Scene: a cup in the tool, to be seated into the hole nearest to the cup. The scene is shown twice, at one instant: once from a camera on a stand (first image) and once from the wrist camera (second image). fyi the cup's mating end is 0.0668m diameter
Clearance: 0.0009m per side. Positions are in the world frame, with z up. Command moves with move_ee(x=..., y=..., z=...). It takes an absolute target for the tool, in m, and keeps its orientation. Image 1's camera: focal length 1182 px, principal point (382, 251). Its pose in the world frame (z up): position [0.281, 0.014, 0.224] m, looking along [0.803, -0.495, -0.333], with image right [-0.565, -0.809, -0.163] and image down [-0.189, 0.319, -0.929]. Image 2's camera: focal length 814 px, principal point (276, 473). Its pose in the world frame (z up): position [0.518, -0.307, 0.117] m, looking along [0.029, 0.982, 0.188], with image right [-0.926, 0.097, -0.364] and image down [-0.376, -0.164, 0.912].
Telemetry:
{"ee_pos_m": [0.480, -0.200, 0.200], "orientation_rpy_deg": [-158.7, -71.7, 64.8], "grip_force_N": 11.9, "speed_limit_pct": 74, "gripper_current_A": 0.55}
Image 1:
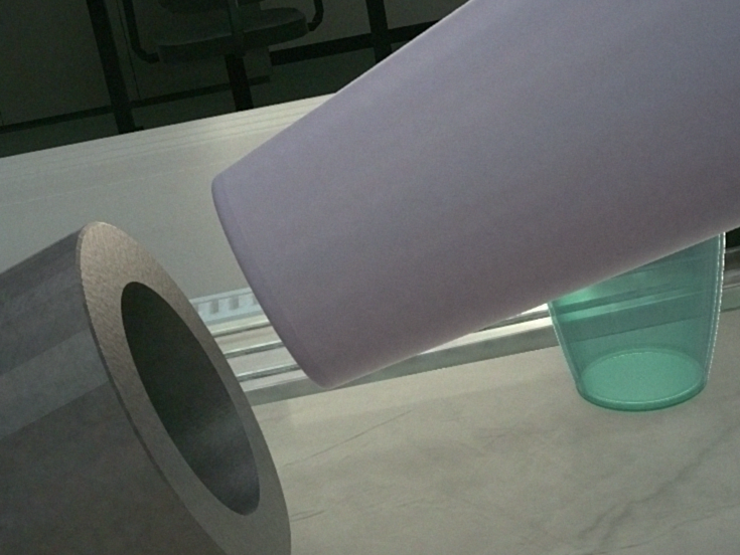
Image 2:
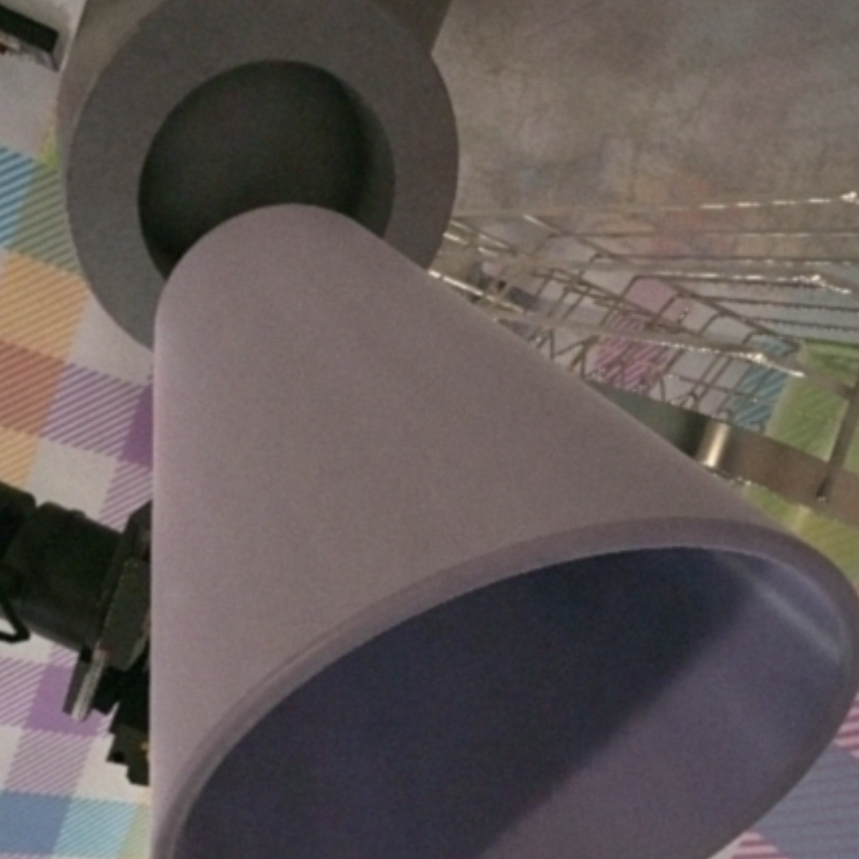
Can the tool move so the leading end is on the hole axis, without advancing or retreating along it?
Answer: move_ee(x=0.480, y=-0.207, z=0.183)
